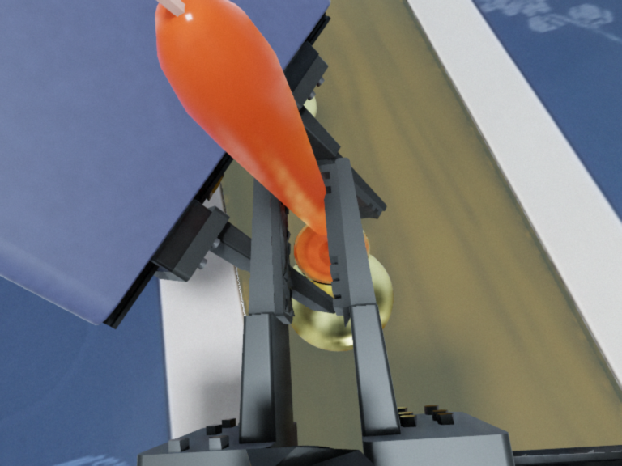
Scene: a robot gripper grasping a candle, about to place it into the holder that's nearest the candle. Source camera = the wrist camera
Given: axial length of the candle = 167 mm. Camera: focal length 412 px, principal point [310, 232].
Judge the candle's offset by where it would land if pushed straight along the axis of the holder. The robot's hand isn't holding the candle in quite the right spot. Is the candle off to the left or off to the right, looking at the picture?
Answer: It's off to the left.
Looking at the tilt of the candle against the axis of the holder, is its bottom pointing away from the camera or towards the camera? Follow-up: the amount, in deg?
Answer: 23° away
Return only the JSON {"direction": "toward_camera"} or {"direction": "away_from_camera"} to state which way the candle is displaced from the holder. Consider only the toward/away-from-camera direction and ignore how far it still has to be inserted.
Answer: {"direction": "away_from_camera"}
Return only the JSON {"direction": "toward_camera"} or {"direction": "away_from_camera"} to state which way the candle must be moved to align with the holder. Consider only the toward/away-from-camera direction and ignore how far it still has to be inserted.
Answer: {"direction": "toward_camera"}
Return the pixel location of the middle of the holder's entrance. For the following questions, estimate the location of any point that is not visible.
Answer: [331, 248]
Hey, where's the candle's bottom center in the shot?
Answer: [324, 223]
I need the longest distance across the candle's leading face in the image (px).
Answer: 25
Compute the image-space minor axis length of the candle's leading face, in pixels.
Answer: 25
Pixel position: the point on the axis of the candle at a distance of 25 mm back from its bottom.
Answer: [320, 217]
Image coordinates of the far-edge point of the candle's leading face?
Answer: [321, 210]
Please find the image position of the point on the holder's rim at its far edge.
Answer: [326, 219]
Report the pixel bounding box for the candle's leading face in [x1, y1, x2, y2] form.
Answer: [311, 210, 336, 235]
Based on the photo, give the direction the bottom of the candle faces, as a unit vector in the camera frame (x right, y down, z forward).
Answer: [0.09, 0.06, 0.99]
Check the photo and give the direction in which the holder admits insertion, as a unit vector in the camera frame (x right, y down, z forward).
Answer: [0.10, 0.45, 0.89]
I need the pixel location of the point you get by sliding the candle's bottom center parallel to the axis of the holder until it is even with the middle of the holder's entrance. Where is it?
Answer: [324, 227]
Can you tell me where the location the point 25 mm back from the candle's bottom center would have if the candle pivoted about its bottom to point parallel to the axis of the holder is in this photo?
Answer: [319, 194]
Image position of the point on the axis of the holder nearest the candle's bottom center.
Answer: [330, 244]
